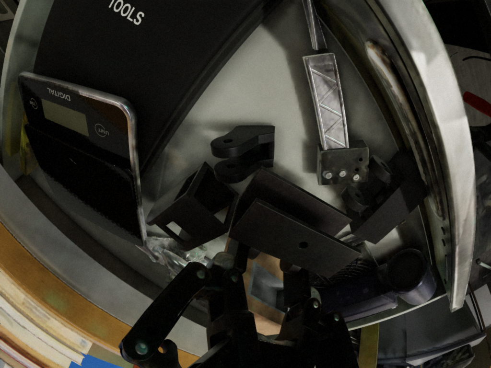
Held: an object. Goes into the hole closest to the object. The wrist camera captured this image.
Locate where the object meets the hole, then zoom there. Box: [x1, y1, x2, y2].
[140, 120, 350, 330]
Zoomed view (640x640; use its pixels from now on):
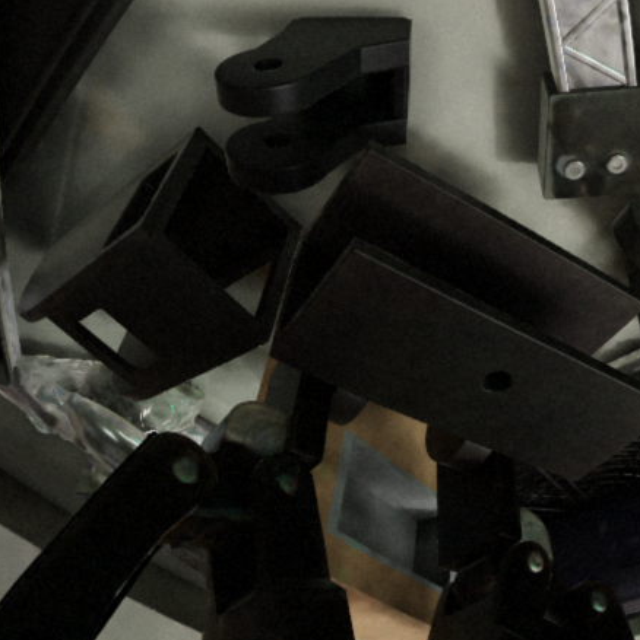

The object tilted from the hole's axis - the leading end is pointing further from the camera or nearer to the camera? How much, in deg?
Further, 14°

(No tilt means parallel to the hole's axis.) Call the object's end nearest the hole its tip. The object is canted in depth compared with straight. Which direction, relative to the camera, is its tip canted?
Away from the camera

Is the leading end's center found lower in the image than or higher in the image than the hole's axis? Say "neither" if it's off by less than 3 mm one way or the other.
Higher

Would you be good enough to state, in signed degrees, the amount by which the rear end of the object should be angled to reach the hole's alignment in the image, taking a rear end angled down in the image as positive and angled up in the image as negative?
+12°

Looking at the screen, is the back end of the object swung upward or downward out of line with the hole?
upward

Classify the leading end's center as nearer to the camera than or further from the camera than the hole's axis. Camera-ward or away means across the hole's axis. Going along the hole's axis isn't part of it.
Nearer

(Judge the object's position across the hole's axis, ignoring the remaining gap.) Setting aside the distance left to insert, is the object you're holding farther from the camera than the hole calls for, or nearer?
Nearer

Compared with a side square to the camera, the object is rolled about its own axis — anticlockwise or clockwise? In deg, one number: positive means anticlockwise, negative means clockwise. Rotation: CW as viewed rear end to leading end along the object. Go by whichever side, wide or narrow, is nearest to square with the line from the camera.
35
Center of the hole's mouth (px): (402, 519)
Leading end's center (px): (380, 423)
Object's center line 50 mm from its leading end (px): (514, 303)
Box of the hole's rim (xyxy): [337, 439, 454, 592]
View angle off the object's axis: 44°
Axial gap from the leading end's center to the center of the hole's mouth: 0.0090 m
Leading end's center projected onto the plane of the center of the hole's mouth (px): (352, 434)
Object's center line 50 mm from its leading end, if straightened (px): (564, 342)
